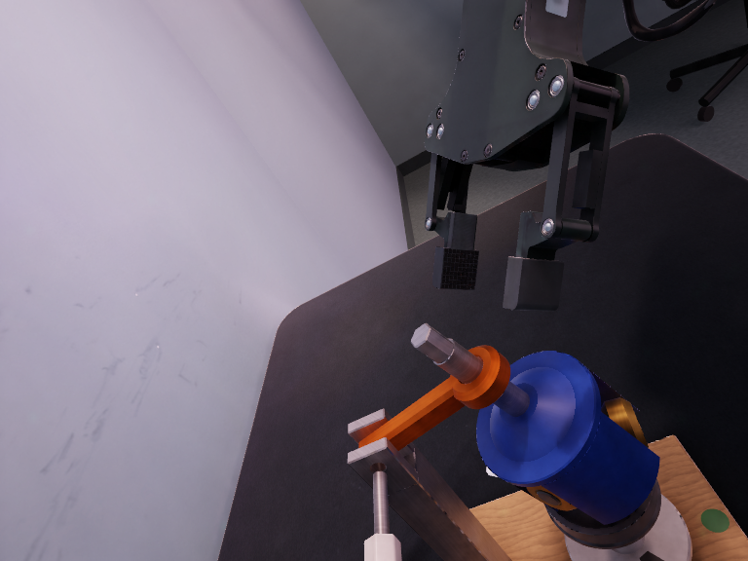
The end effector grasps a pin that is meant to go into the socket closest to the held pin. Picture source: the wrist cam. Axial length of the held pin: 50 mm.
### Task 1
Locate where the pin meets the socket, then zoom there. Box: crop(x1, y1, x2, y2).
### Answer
crop(320, 430, 430, 540)
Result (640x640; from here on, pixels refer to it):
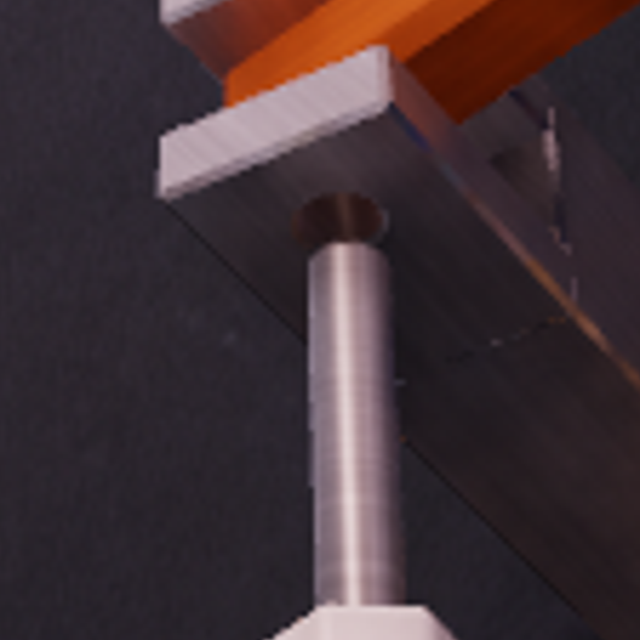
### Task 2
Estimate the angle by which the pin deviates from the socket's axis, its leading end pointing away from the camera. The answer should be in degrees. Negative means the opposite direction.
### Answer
-5
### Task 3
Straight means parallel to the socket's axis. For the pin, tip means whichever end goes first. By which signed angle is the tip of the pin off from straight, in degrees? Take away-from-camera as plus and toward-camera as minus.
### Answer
-5°
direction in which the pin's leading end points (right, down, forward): [-0.03, -0.61, 0.79]
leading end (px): (348, 255)
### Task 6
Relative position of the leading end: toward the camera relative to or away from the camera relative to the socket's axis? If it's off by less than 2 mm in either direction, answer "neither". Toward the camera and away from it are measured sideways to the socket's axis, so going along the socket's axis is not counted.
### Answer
neither
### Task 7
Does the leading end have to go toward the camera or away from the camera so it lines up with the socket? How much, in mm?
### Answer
away, 0.5 mm
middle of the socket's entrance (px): (339, 222)
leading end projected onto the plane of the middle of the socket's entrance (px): (346, 218)
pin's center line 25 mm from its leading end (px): (361, 598)
